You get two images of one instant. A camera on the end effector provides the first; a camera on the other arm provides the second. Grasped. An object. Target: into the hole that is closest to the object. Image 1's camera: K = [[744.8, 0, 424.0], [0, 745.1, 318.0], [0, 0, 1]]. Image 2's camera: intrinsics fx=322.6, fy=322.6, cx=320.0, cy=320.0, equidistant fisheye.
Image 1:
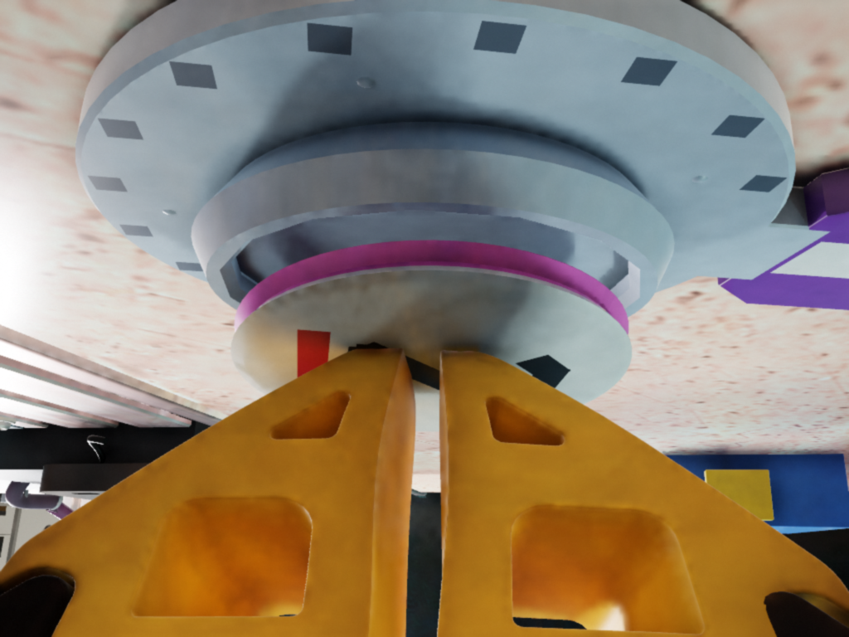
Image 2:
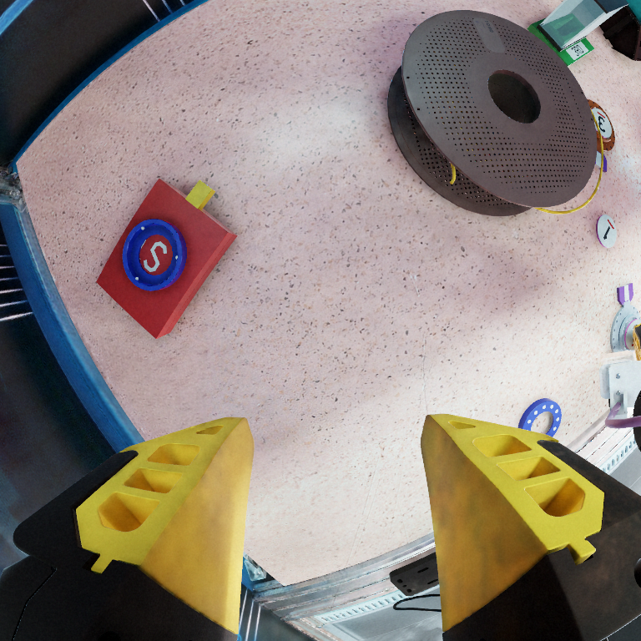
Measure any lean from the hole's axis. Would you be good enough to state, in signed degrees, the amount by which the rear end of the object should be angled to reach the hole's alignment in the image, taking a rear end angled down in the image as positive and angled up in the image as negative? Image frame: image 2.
-4°
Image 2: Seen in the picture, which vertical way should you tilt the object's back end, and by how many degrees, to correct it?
Up, 4°
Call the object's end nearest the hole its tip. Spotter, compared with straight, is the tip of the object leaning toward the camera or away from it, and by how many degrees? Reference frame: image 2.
Away from the camera, 9°
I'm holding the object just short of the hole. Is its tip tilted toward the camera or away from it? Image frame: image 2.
Away from the camera.
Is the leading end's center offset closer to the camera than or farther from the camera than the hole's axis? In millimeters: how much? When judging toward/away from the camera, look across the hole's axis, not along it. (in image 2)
0.4 mm closer
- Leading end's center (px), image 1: (431, 341)
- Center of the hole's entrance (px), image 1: (430, 296)
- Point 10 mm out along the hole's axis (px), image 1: (428, 389)
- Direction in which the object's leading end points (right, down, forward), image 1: [0.01, -0.89, 0.45]
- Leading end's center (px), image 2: (634, 334)
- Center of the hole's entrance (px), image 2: (631, 333)
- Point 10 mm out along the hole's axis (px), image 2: (637, 335)
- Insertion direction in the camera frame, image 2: [0.01, -0.16, 0.99]
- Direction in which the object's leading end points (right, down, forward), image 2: [0.18, -0.21, 0.96]
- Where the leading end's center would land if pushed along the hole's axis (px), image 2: (631, 333)
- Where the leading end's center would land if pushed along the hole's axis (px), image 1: (432, 295)
